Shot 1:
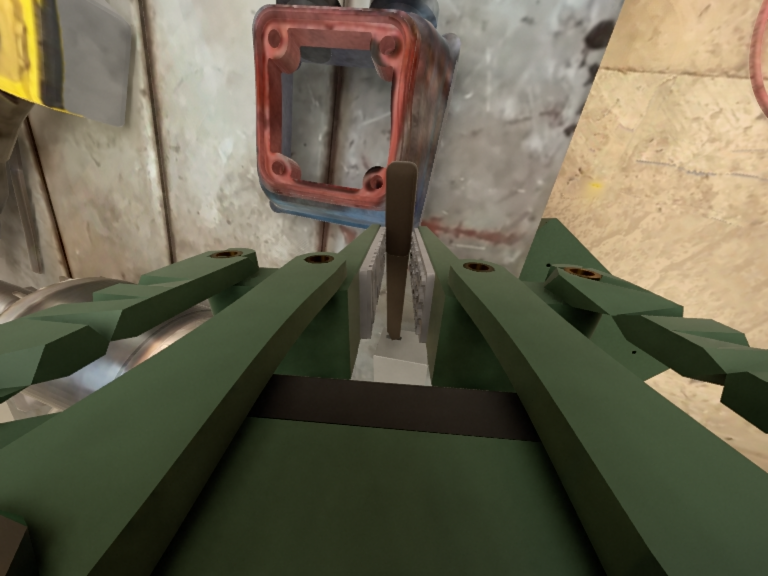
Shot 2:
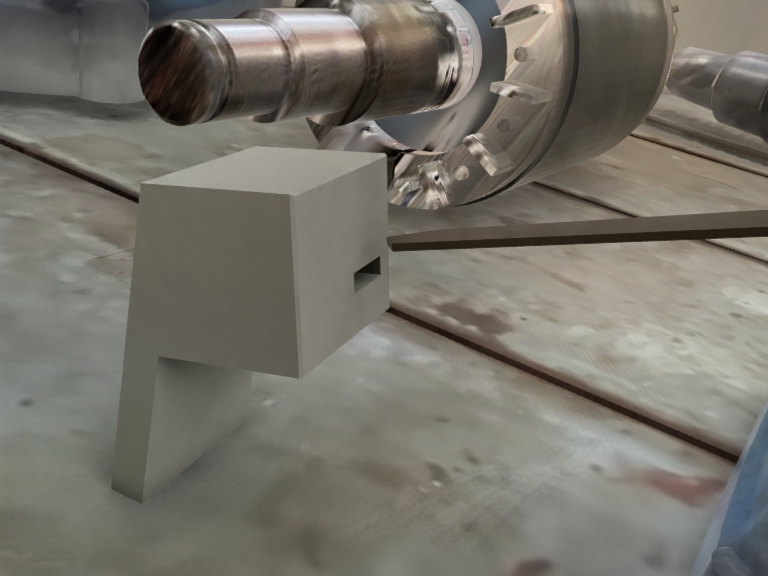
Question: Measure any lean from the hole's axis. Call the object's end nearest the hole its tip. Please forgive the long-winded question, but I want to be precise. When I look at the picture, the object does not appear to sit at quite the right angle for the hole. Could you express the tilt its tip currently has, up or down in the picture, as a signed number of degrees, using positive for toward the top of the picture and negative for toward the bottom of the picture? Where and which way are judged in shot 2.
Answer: -7°
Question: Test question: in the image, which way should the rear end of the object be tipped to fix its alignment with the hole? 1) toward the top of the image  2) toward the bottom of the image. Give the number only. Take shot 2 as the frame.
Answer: 2
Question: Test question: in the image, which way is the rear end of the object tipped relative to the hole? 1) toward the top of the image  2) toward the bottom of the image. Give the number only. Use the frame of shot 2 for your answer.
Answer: 1
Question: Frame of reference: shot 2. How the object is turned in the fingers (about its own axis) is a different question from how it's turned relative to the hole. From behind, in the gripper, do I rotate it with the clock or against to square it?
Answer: against
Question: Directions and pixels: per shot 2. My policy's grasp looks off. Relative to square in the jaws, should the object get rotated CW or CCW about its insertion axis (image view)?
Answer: CCW
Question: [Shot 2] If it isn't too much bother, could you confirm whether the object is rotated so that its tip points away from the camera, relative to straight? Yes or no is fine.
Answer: Yes
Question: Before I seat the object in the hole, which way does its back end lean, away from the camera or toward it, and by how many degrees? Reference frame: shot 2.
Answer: Toward the camera, by 5 degrees.
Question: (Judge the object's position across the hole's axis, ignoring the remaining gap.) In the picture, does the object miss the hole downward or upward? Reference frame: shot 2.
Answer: It misses upward in the picture.
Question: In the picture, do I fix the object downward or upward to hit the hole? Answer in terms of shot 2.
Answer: Fix it downward in the picture.
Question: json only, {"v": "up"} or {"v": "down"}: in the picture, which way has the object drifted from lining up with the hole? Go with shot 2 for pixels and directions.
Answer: {"v": "up"}
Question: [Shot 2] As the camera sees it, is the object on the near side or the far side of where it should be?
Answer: the near side
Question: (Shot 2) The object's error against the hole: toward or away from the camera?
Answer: Toward
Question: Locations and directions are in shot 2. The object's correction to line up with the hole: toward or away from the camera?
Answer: Away
